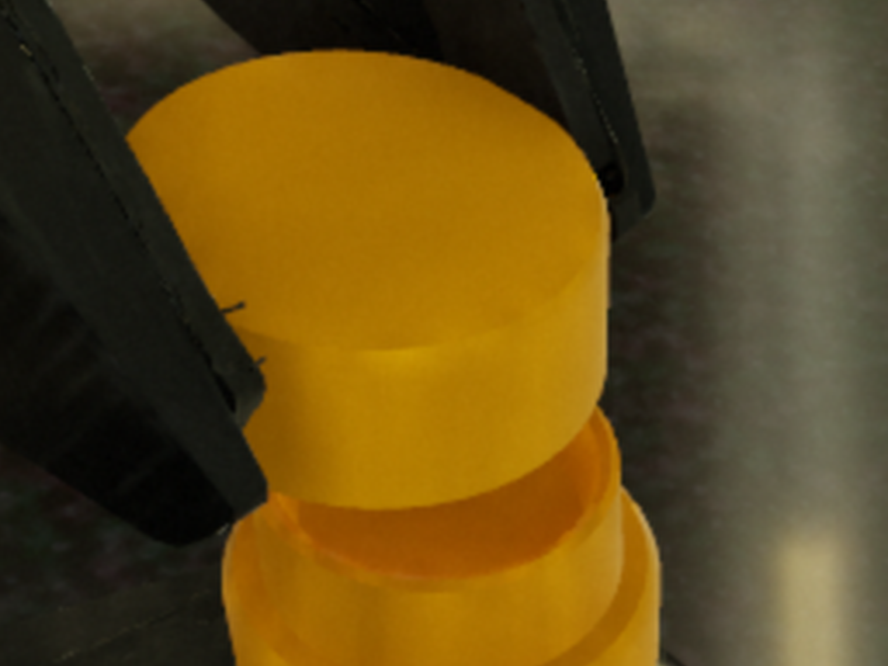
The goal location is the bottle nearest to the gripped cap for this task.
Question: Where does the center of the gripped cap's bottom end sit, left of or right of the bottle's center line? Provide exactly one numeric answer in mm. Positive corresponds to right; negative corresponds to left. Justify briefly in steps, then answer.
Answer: Leading end at x=380, y=347, bottle at x=437, y=452
Gap along the axis ≈ 8.1 mm
Pushed straight on, it lands at x=390, y=436
Its miss has a component of 45.7 px left
Scale that way ≈ 15.1 px/mm
Offset = 45.7 / 15.1 = 3.0 mm
So: -3.0
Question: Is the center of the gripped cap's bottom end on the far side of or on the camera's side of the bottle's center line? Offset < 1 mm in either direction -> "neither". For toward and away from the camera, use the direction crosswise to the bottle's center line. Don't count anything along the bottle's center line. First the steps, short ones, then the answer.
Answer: Leading end at x=380, y=347, bottle at x=437, y=452
Gap along the axis ≈ 8.1 mm
Pushed straight on, it lands at x=390, y=436
Its miss has a component of 17.8 px away from the camera
Scale that way ≈ 10.32 px/mm
Offset = 17.8 / 10.32 = 1.7 mm
So: far side
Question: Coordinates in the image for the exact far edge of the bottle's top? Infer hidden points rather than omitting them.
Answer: x=424, y=330
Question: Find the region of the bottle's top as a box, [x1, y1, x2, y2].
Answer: [245, 331, 621, 589]
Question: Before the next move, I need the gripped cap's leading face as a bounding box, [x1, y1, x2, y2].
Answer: [137, 203, 605, 511]
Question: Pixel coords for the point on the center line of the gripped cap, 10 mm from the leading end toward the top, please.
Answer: x=368, y=223
